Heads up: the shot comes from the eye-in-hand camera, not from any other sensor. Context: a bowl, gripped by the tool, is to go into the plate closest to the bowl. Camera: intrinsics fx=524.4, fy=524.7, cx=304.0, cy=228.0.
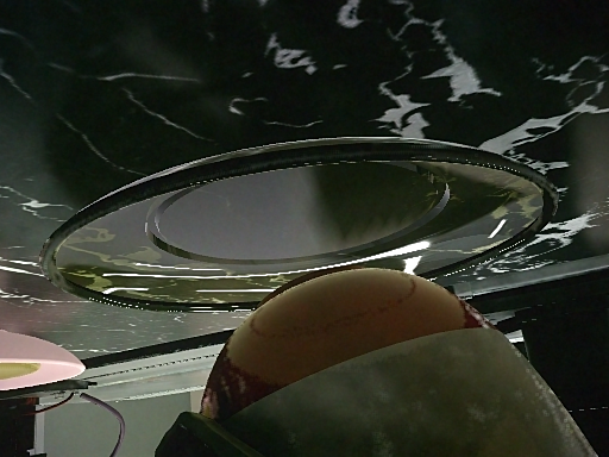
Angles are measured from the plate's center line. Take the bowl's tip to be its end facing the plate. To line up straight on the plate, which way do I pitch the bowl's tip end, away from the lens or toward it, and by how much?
Toward the lens, 13°

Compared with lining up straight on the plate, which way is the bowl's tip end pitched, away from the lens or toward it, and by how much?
Away from the lens, 13°

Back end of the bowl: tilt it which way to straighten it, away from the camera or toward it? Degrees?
Away from the camera, 13°

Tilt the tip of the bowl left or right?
Right

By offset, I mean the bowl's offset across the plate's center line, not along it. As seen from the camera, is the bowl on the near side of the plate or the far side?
far

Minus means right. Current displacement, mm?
-1.7 mm

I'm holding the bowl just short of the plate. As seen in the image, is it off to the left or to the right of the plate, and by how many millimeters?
To the right, 1.7 mm
